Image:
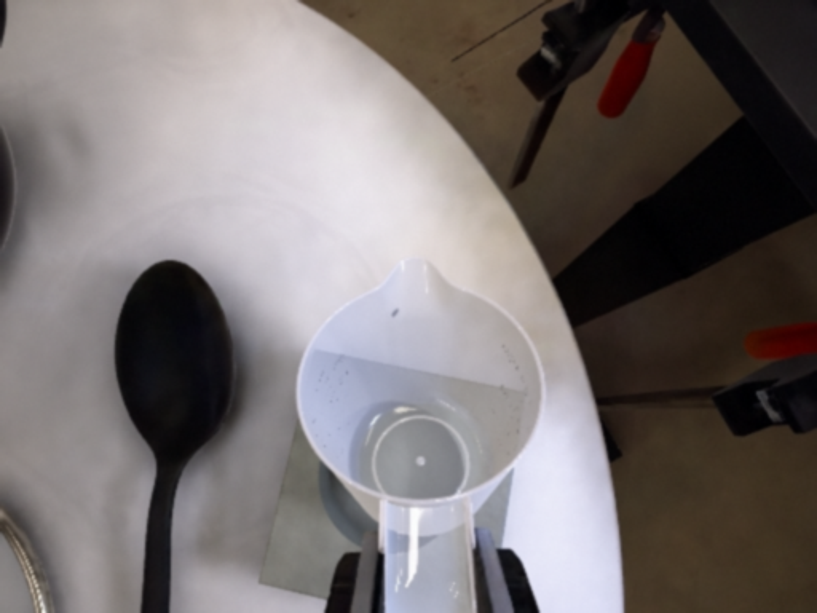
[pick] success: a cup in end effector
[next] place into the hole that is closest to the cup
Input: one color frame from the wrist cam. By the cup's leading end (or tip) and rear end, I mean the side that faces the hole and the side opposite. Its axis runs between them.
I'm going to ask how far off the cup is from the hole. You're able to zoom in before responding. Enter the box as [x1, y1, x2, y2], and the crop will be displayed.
[210, 183, 640, 613]
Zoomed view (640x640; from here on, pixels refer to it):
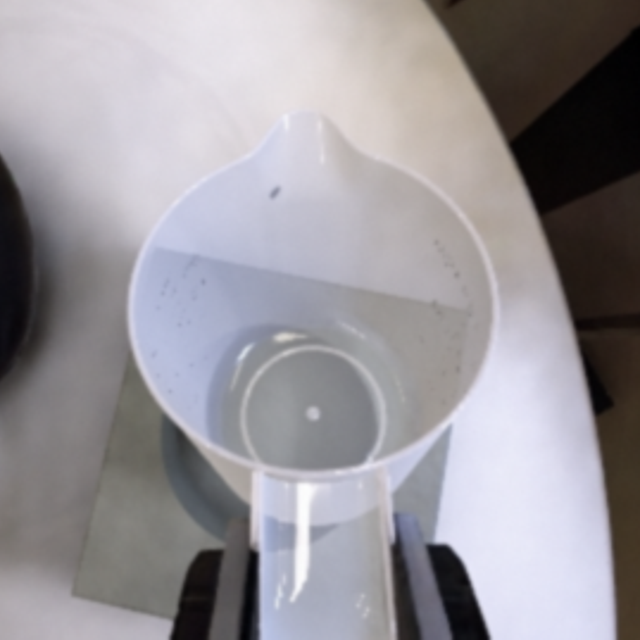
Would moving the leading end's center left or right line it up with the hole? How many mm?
left, 15.4 mm
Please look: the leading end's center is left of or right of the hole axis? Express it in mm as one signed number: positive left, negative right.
-15.4
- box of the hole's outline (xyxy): [160, 324, 377, 551]
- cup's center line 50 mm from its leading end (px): (312, 349)
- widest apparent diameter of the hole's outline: 228 px
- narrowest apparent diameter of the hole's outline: 216 px
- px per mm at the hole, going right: 2.9
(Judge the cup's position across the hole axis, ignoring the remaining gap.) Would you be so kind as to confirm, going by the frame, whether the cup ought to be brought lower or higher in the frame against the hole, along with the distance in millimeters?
Lower, 8.7 mm
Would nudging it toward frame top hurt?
Yes
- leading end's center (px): (313, 414)
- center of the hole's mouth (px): (268, 434)
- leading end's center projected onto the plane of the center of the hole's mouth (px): (313, 407)
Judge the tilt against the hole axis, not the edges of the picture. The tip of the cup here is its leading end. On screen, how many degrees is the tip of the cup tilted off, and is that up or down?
26°, down
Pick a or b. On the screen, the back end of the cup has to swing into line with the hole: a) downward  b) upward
a
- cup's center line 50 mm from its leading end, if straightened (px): (311, 441)
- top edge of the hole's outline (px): (269, 322)
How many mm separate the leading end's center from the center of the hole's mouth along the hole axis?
Unclear when looking along the axis: about 0 to 25 mm. A side view would help.
